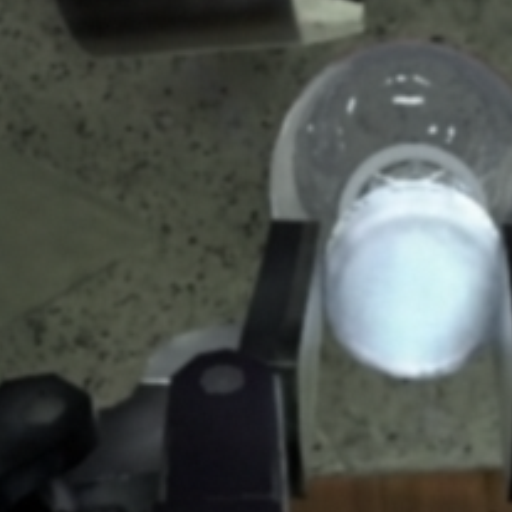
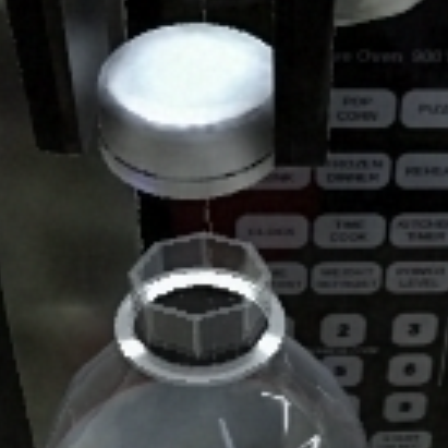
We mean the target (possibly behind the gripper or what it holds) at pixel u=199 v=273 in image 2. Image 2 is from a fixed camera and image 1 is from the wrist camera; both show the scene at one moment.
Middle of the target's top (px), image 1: [415, 231]
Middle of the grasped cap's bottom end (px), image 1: [414, 268]
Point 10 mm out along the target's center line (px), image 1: [415, 244]
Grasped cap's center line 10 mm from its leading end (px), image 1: [414, 294]
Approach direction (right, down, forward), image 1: [-0.04, -0.32, 0.95]
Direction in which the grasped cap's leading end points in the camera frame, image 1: [-0.03, -0.45, 0.89]
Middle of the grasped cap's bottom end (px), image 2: [193, 137]
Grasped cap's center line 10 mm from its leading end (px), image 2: [190, 82]
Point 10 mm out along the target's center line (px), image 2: [197, 223]
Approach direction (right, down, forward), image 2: [-0.06, 0.85, 0.52]
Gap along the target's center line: 26 mm
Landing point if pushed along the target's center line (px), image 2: [198, 274]
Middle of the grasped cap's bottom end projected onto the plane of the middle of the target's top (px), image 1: [414, 232]
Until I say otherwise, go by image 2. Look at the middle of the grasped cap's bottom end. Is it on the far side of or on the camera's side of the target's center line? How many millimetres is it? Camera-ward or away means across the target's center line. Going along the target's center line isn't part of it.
0 mm
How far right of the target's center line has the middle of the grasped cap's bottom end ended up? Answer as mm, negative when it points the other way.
0
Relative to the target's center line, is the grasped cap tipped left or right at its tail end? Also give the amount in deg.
Left, 1°
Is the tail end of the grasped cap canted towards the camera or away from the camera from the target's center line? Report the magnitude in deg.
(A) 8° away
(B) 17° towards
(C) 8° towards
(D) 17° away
C
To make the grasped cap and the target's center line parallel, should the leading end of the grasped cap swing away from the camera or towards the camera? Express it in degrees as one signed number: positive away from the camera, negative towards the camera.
-8
